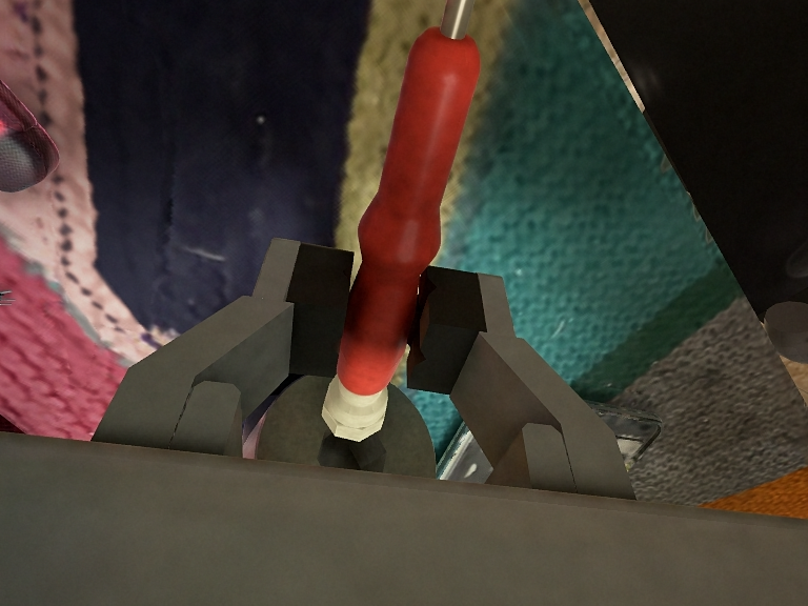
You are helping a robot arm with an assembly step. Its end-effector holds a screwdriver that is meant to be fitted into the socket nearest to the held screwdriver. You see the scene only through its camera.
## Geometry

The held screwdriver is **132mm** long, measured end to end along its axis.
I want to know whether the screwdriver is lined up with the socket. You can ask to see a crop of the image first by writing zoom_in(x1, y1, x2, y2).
zoom_in(220, 200, 530, 510)
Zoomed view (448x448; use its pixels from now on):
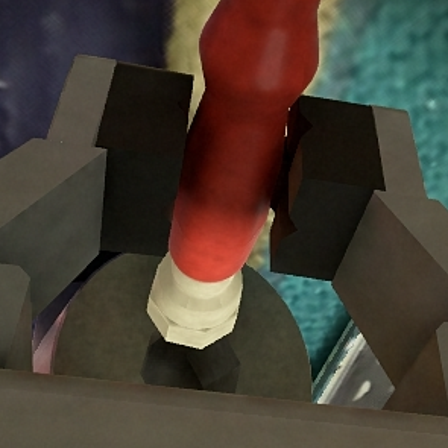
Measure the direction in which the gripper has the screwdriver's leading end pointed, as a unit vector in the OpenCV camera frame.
[-0.20, 0.64, 0.74]
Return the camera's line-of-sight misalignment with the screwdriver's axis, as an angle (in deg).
29°
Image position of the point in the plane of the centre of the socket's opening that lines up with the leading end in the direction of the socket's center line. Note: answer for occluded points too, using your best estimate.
(177, 321)
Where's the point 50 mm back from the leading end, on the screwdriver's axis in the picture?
(243, 111)
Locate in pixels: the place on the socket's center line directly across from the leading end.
(209, 357)
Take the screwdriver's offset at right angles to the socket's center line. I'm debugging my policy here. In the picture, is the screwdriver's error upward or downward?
Upward
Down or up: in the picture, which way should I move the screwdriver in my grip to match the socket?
down
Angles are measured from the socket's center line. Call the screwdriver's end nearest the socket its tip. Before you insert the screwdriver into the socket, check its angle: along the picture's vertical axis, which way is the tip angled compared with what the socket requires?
Down
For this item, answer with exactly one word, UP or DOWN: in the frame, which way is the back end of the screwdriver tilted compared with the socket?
UP
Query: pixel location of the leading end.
(192, 307)
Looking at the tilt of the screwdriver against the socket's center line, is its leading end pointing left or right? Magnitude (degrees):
Right, 14°
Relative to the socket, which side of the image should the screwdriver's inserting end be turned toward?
Left
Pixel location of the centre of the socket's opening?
(192, 368)
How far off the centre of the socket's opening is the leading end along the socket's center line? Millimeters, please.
7.9 mm
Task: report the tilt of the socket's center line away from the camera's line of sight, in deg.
25°
